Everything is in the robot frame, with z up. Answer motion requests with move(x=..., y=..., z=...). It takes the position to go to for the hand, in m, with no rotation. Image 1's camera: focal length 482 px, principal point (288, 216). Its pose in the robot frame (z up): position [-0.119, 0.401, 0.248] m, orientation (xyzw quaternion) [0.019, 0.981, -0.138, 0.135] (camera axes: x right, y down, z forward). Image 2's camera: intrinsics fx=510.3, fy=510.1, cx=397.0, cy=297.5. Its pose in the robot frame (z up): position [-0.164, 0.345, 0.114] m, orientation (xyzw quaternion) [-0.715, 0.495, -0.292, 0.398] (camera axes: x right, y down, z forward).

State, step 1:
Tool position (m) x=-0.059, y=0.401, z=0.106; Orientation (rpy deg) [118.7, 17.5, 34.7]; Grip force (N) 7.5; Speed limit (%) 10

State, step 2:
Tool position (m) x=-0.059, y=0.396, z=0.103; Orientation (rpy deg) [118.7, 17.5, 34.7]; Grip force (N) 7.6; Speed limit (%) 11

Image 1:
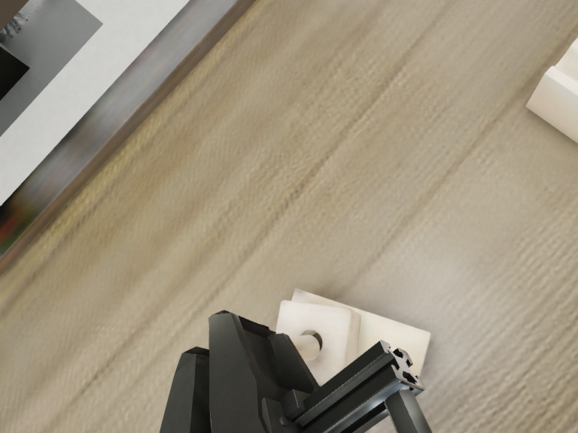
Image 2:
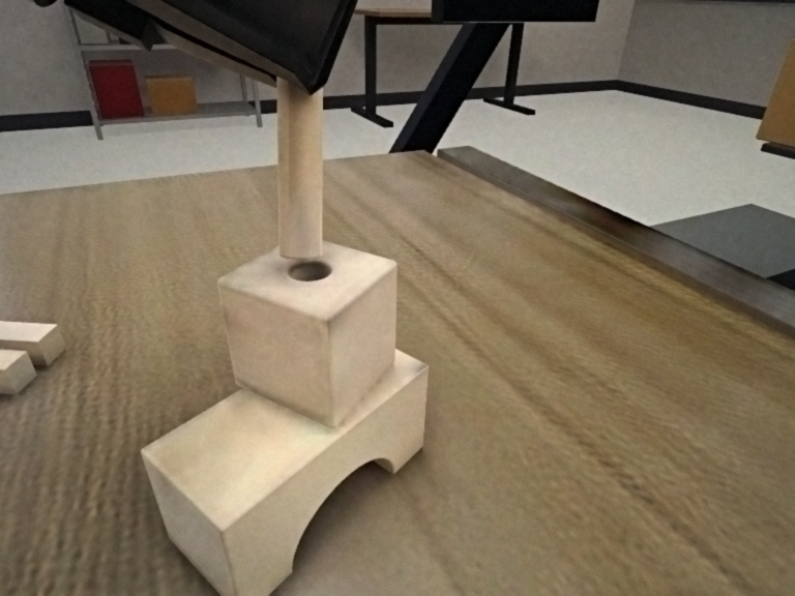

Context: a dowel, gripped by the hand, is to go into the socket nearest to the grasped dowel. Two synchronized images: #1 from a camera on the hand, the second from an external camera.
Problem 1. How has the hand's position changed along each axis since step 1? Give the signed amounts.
x=0.000, y=-0.005, z=-0.003
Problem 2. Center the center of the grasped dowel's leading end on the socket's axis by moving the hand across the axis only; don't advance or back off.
move(x=-0.058, y=0.394, z=0.103)
